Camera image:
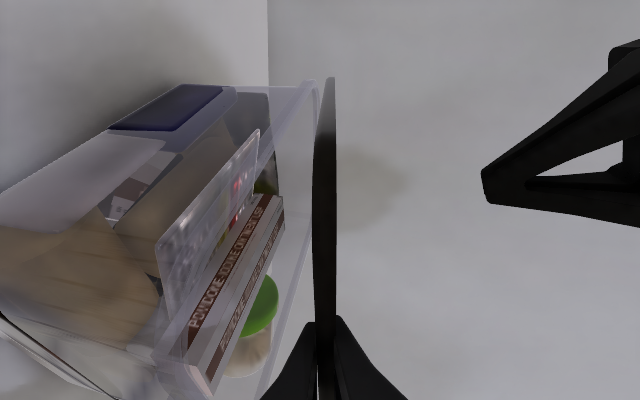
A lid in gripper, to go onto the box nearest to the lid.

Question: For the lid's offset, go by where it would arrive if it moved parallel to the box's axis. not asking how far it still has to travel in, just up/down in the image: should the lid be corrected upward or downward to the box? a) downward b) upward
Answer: a
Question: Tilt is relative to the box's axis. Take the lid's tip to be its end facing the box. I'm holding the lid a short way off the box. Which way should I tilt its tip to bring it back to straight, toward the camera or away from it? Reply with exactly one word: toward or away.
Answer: away
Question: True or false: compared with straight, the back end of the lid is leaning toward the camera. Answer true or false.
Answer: false
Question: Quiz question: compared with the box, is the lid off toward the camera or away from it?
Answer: Away from it
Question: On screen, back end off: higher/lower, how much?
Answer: Higher, 8°
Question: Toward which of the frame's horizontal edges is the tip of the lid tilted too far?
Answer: Toward the bottom edge
